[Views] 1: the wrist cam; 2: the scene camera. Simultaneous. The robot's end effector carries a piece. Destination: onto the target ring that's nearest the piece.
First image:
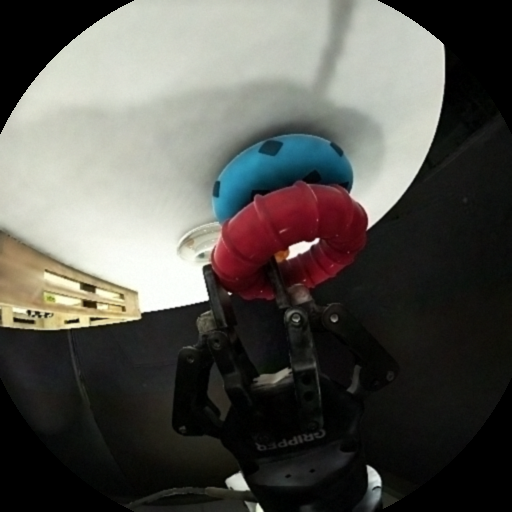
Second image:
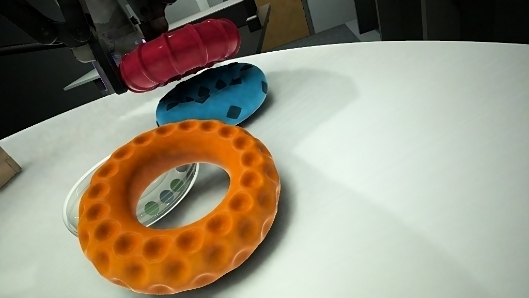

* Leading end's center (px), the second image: x=189, y=74
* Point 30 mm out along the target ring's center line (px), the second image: x=188, y=46
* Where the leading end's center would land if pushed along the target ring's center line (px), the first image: x=281, y=219

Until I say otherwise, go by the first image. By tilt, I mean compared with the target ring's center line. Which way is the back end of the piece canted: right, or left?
It's canted right.

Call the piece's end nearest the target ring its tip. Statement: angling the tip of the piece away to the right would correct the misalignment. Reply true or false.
true
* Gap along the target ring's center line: 11.2 mm
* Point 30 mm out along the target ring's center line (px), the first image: x=308, y=258
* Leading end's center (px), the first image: x=286, y=234

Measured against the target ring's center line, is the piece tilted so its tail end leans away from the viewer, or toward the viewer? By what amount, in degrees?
Toward, 14.9°

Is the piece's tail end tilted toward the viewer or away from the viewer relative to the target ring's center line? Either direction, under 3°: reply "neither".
Toward

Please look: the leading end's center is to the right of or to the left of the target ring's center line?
Left

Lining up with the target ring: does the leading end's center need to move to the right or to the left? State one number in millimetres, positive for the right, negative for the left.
8.3
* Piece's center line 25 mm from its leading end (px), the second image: x=175, y=42
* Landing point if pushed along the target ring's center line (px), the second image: x=196, y=86
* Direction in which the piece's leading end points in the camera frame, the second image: [0.37, 0.89, 0.27]
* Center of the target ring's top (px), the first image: x=292, y=214
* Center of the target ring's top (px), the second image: x=204, y=82

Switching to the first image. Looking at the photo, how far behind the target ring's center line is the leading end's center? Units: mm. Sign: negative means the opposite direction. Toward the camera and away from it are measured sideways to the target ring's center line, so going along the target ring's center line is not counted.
1.0

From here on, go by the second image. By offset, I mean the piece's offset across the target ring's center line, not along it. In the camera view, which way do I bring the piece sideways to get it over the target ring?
To the right

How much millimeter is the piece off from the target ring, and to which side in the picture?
7.9 mm to the left
